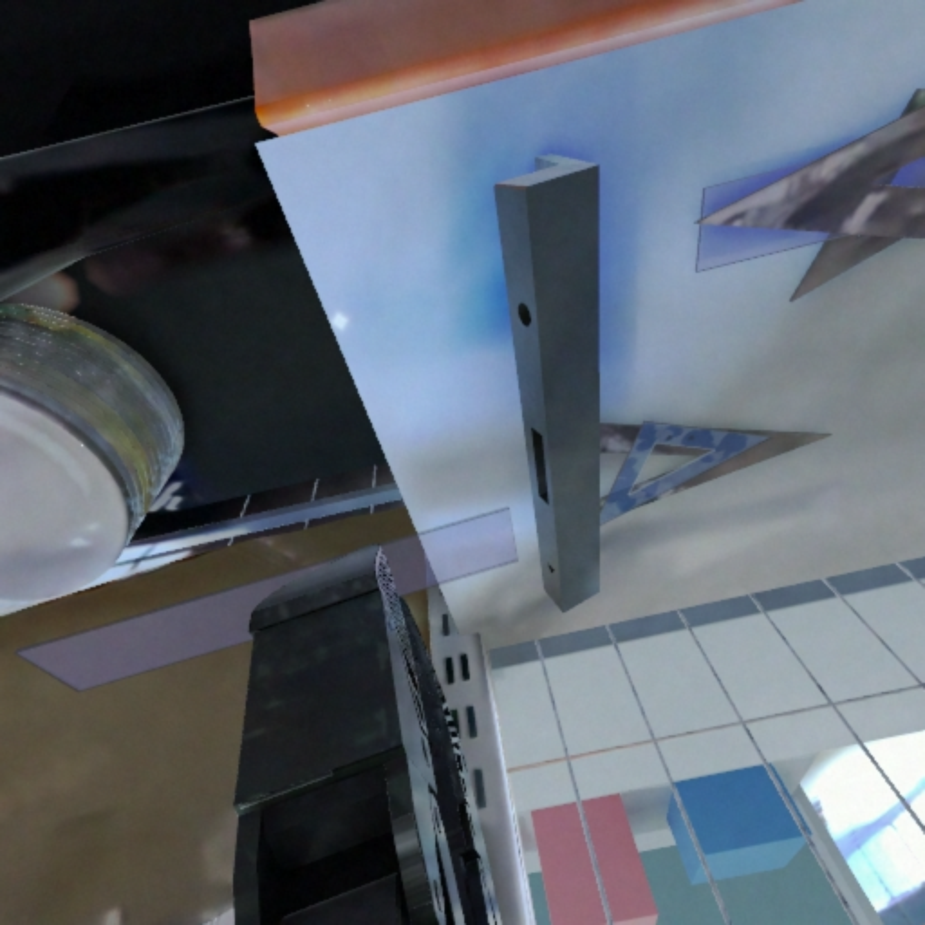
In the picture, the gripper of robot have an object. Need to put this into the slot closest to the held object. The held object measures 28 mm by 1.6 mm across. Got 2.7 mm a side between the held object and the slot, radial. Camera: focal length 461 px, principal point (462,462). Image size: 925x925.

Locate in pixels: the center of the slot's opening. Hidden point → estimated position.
(540,468)
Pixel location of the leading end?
(513,535)
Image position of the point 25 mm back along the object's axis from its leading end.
(444,555)
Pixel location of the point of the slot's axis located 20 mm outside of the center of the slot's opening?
(493,490)
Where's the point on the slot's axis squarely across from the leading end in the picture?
(489,492)
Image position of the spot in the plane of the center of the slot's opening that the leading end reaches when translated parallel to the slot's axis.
(564,509)
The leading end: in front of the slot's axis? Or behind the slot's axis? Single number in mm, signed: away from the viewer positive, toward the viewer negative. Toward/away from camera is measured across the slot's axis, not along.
-2
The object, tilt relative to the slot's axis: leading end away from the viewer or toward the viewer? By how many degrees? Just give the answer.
10.0 degrees toward
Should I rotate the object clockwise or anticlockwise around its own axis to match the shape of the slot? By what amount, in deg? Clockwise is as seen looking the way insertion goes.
2.0 degrees anticlockwise
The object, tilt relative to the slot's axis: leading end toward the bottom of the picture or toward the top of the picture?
down
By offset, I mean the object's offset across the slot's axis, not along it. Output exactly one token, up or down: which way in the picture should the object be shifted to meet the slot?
up
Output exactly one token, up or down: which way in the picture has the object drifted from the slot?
down
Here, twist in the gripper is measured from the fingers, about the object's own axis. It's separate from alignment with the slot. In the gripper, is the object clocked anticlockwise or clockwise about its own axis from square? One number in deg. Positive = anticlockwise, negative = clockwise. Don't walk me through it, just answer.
-2.2
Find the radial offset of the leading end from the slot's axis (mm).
17
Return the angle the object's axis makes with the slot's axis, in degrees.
14.2
